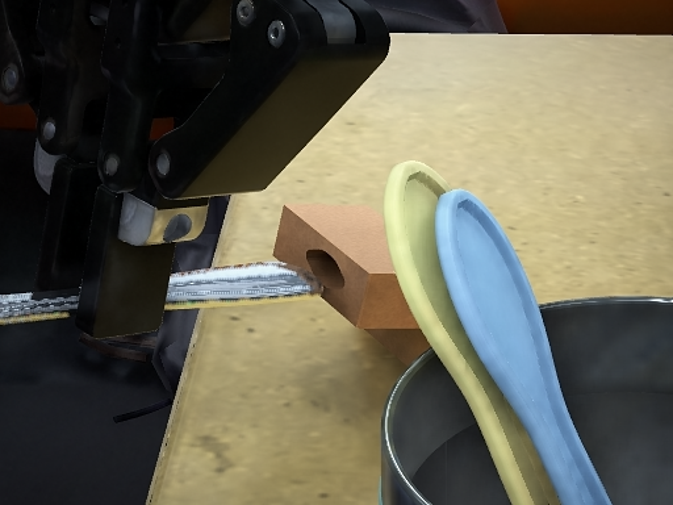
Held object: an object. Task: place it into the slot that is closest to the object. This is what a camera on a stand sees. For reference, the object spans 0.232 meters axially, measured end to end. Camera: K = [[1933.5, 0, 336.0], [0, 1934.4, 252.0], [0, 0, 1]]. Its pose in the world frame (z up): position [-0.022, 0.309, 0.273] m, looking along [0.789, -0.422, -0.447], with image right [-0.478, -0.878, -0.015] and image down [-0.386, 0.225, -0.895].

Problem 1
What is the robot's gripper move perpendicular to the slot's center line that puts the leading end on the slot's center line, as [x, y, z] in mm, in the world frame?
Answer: [-0.2, -0.7, 2.6]
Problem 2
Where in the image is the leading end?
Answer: (312, 277)
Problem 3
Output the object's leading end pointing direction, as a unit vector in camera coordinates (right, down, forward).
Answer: [0.73, -0.07, 0.68]
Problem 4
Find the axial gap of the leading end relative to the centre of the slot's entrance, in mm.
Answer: 3.2 mm
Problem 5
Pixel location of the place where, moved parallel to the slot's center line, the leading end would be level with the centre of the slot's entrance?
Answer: (322, 277)
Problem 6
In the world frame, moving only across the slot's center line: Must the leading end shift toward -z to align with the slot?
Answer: no
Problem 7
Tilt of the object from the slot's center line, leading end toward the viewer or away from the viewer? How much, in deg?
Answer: away, 12°
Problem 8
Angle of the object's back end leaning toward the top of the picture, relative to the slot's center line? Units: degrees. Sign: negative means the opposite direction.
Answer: -5
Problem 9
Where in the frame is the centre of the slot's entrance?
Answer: (325, 268)
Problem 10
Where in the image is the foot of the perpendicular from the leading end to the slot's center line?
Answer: (314, 268)
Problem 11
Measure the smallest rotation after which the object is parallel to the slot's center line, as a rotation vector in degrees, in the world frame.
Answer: [0, 3, -12]
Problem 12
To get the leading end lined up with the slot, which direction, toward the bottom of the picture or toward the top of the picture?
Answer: up
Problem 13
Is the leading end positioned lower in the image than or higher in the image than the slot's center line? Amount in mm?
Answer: lower, 2.4 mm
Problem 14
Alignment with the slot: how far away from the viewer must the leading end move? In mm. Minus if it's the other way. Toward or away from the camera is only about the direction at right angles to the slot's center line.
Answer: -1.2
